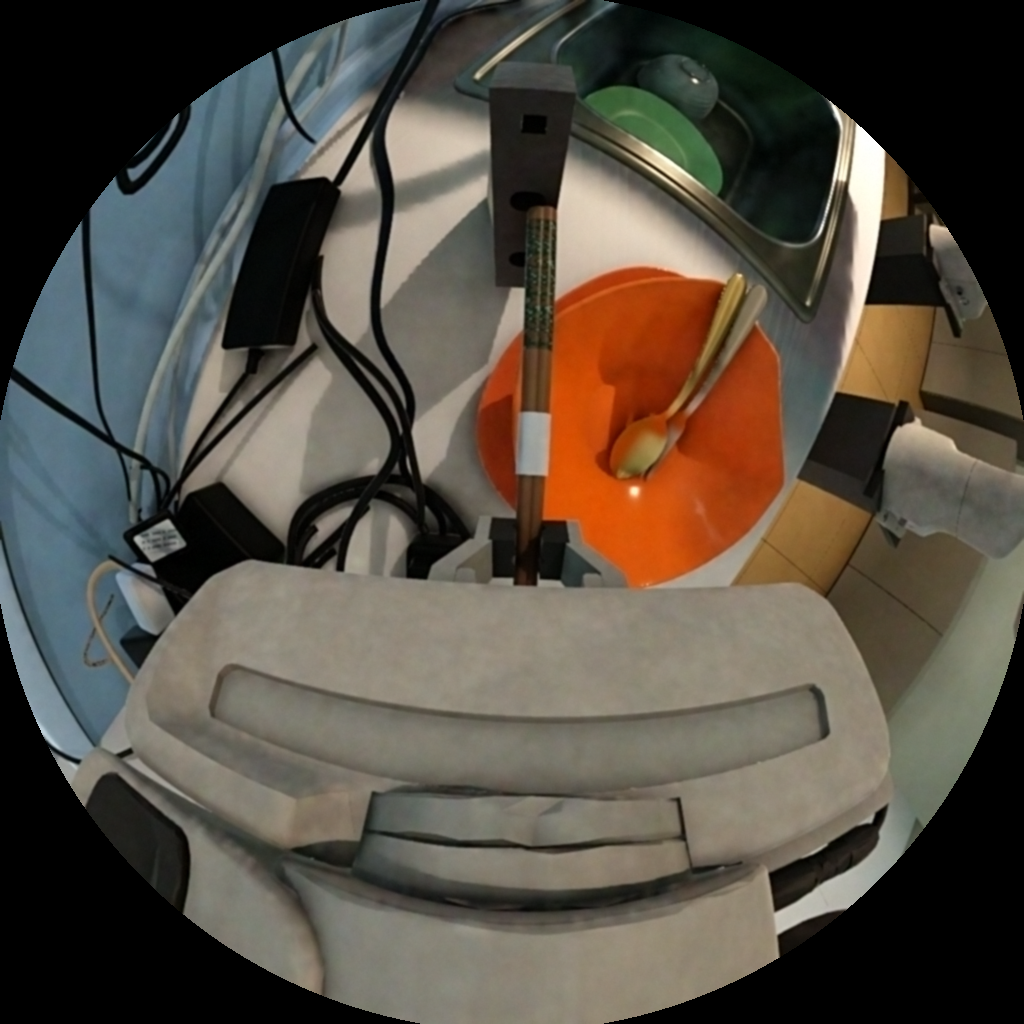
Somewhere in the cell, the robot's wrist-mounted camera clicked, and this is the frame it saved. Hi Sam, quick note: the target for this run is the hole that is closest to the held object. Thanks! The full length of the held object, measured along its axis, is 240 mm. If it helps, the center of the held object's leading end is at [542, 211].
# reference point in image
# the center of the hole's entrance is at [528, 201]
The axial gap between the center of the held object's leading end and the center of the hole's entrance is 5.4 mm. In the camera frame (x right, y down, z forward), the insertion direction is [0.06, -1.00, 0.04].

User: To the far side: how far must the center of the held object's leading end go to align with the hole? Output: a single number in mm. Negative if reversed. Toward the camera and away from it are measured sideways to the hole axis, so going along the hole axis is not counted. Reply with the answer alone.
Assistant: -1.7

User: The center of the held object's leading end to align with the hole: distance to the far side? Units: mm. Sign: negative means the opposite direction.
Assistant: -1.7

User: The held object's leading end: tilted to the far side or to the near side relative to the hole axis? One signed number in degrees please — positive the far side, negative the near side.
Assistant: -8

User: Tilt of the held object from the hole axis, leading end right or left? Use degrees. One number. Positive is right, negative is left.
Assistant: 0

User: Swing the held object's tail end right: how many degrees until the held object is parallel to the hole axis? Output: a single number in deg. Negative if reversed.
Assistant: 0

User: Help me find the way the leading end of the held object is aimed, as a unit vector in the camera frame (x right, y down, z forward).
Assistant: [0.05, -0.99, -0.10]

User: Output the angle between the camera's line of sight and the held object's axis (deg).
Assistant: 48

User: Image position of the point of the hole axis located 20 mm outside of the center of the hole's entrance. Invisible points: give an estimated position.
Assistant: [526, 227]

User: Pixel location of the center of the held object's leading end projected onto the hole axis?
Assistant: [527, 208]

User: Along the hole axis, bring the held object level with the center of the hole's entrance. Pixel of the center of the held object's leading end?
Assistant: [542, 205]

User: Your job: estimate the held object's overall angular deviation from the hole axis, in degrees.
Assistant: 8
